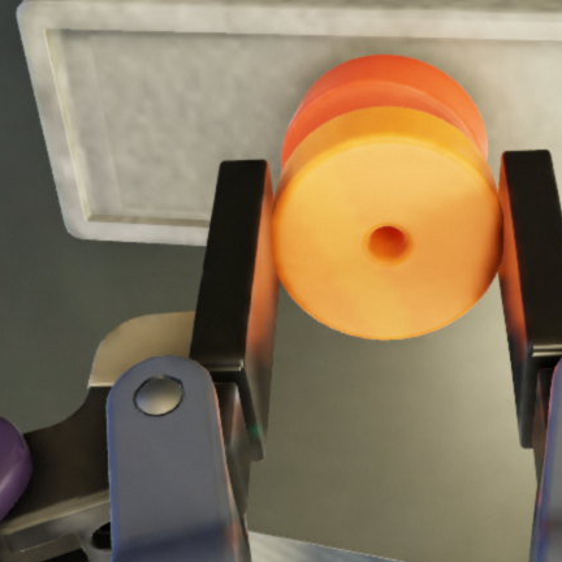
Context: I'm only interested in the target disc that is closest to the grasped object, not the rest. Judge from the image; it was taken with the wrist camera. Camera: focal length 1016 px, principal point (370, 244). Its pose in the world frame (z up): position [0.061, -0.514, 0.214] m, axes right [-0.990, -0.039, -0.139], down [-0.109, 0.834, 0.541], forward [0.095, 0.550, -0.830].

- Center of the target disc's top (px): (380, 176)
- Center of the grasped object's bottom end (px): (386, 208)
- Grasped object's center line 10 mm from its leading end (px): (387, 239)
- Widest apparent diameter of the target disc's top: 205 px
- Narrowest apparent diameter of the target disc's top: 178 px
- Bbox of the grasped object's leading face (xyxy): [275, 104, 497, 301]
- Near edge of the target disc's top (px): (403, 84)
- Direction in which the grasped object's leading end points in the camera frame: [0.00, -0.49, 0.87]
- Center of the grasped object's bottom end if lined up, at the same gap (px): (369, 216)
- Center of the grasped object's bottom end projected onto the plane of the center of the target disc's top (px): (395, 168)

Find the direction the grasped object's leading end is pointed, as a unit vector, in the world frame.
[0.14, 0.07, -0.99]

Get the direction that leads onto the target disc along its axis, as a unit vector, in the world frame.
[0.00, 0.00, -1.00]

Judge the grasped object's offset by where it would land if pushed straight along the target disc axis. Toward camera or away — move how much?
2 mm away from the camera.

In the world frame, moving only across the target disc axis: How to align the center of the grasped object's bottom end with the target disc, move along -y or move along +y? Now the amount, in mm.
+y, 2 mm

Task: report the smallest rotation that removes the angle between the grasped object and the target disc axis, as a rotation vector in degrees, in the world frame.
[-4, 8, 0]

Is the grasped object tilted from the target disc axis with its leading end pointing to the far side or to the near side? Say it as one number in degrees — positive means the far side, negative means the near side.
5.6

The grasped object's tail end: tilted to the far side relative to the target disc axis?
No

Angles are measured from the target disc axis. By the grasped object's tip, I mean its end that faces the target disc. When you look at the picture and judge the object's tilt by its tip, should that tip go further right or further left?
The tip should go further right.

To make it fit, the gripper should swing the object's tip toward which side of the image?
Right
